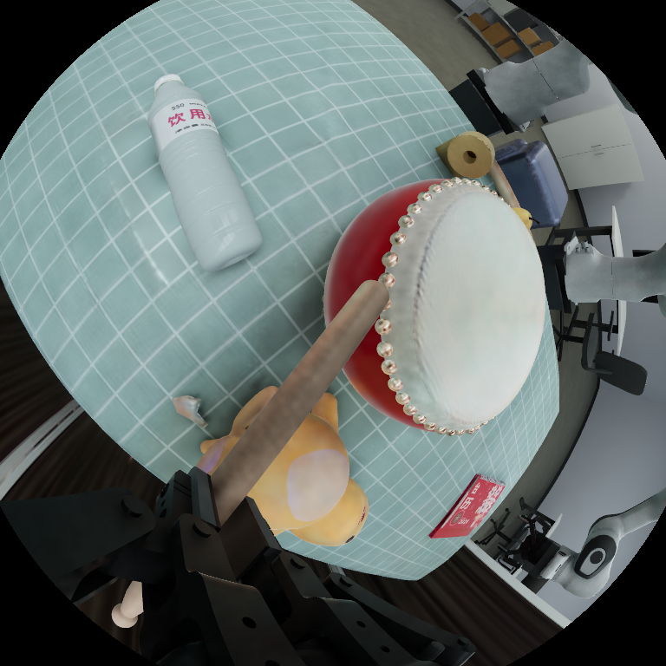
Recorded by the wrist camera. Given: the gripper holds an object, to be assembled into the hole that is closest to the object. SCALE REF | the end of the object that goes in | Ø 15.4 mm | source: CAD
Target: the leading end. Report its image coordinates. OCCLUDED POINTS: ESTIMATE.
(378, 288)
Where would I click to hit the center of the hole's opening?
(469, 157)
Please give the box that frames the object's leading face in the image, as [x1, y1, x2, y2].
[367, 277, 390, 298]
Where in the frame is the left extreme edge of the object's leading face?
(367, 282)
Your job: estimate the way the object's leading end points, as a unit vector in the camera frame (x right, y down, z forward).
[0.57, -0.74, 0.36]
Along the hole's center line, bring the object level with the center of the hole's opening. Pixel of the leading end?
(472, 155)
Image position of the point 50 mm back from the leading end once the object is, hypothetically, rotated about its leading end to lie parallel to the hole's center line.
(318, 371)
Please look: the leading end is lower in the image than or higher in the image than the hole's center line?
Higher
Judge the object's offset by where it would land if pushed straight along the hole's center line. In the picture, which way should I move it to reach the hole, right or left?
left
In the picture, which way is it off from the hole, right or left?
right
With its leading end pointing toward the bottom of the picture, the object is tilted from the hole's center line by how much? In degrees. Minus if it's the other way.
-2.9
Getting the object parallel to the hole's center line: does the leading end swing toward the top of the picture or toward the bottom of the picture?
Down
